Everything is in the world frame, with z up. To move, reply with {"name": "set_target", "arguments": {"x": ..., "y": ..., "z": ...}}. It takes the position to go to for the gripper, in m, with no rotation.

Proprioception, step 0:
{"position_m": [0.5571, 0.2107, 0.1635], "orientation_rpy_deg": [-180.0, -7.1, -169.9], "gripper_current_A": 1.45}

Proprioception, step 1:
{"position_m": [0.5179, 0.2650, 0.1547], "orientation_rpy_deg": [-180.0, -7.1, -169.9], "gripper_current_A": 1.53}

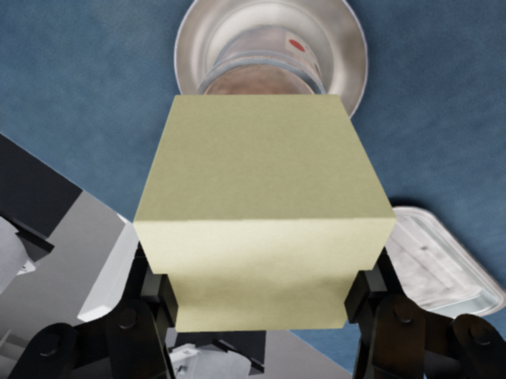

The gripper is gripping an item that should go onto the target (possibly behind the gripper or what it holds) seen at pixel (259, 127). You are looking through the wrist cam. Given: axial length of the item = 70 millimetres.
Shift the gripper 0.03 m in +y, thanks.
{"name": "set_target", "arguments": {"x": 0.5179, "y": 0.2950, "z": 0.1547}}
